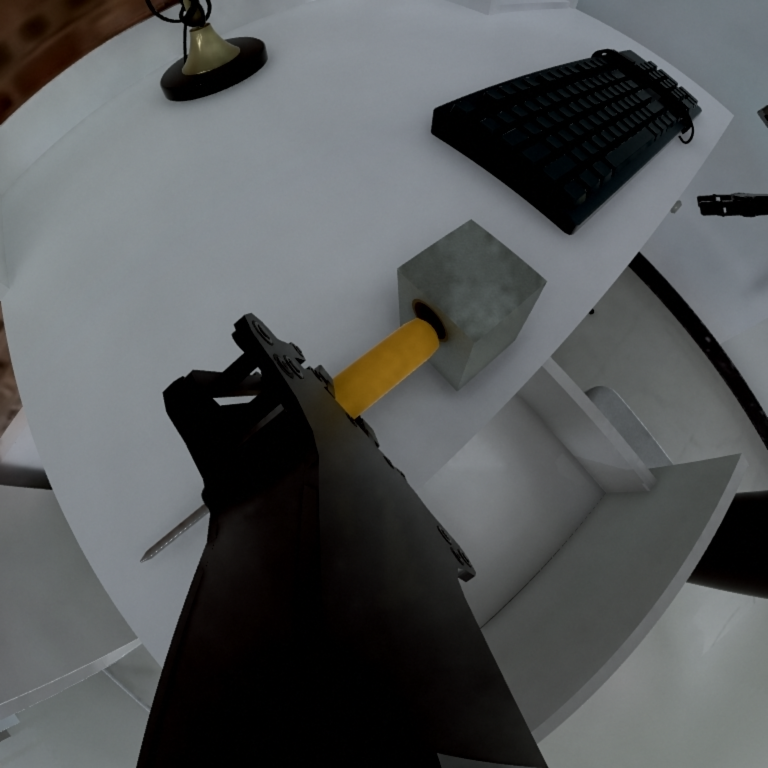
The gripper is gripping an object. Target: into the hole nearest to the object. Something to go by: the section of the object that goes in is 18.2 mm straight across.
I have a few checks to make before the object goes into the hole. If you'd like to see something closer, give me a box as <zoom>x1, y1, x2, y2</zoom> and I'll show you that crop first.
<zoom>310, 270, 480, 440</zoom>
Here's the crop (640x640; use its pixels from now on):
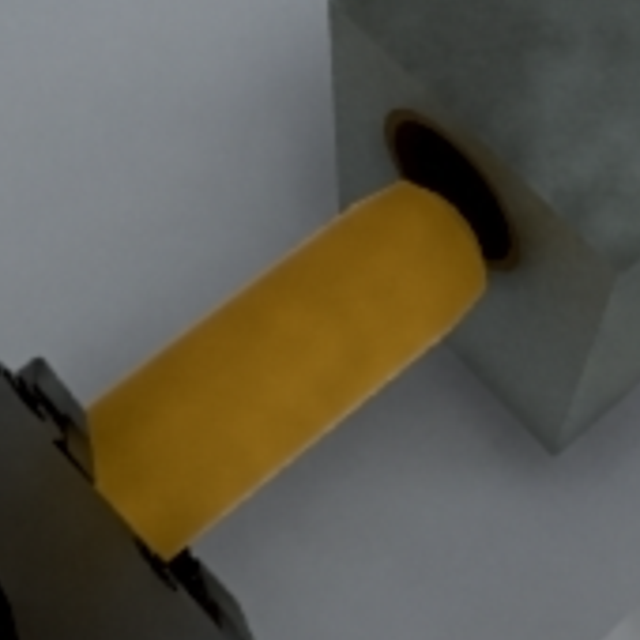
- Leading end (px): [452, 228]
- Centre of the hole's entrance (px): [450, 191]
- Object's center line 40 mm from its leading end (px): [178, 442]
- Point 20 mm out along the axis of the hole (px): [319, 294]
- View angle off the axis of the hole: 69 degrees
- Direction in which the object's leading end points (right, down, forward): [0.77, -0.61, 0.16]
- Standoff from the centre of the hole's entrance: 3 mm
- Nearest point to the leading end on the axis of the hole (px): [434, 204]
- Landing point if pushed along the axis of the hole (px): [468, 215]
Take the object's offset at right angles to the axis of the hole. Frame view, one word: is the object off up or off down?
down
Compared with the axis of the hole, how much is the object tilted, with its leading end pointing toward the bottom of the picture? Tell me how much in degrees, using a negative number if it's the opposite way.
0
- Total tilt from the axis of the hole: 1 degree
